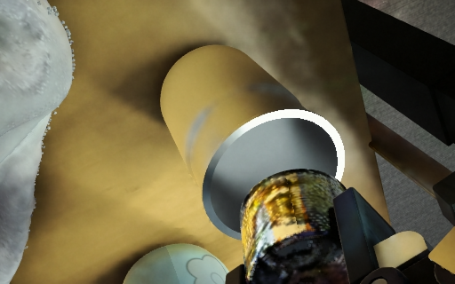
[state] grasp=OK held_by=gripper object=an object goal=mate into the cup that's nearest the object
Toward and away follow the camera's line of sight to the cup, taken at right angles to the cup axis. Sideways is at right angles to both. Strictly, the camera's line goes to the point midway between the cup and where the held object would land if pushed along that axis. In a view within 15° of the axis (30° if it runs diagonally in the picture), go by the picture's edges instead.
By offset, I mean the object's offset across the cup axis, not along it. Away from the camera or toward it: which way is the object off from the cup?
toward
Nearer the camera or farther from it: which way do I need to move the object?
Farther from it.
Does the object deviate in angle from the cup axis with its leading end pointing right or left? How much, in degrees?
right, 15°
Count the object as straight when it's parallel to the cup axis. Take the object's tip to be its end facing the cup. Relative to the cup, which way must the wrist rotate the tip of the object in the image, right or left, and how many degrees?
Left, 15 degrees
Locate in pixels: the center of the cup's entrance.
(275, 179)
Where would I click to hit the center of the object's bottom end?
(295, 212)
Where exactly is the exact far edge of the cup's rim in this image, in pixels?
(305, 218)
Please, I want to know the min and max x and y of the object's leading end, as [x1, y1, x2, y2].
[239, 167, 351, 252]
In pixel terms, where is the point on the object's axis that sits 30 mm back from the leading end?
(313, 281)
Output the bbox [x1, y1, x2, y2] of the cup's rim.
[210, 116, 336, 234]
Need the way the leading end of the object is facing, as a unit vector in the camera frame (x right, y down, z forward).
[-0.06, -0.55, 0.83]
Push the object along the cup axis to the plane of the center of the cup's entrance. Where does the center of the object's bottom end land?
(268, 177)
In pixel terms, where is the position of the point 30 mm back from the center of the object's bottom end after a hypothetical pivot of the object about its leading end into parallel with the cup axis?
(340, 272)
